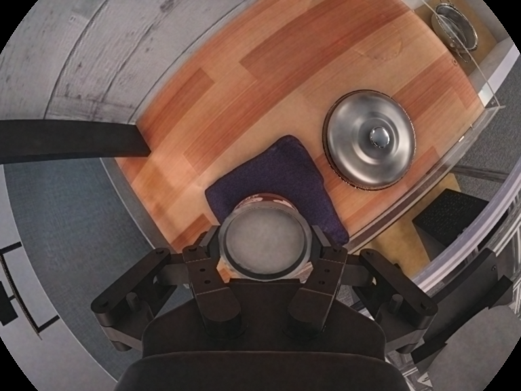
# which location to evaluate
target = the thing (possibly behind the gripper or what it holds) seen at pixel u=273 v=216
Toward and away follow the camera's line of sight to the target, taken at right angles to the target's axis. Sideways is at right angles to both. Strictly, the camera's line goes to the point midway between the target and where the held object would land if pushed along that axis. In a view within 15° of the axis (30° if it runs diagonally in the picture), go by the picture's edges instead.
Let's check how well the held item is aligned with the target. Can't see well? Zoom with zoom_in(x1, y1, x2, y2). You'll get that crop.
zoom_in(130, 60, 390, 320)
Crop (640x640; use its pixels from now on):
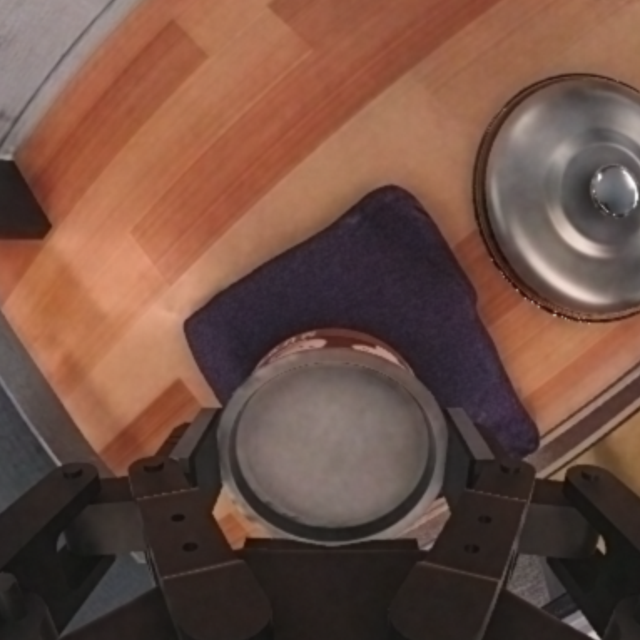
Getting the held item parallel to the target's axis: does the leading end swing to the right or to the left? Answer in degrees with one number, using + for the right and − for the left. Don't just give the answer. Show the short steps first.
Leading end at (332, 415)
30 mm back along its center line: (331, 460)
If it were straight, that would be at (311, 451)
The difference has a component of 21.4 px to the right
At about 3.54 px/mm, that's 21.4 / 3.54 = 6.0 mm
Its rear end leans asin(6.0 / 30) = 12° that way, so its leading end points to the left
Final answer: 12
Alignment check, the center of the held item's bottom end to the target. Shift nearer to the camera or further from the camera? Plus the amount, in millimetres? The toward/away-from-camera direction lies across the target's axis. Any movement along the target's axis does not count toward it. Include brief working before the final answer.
Leading end at (332, 415), target at (353, 385)
Gap along the axis ≈ 9.9 mm
Pushed straight on, it lands at (338, 406)
Its miss has a component of 25.7 px further from the camera
Scale that way ≈ 2.66 px/mm
Offset = 25.7 / 2.66 = 9.7 mm
Final answer: 9.7 mm nearer
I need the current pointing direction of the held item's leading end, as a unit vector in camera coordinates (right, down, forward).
[0.03, -0.27, 0.96]
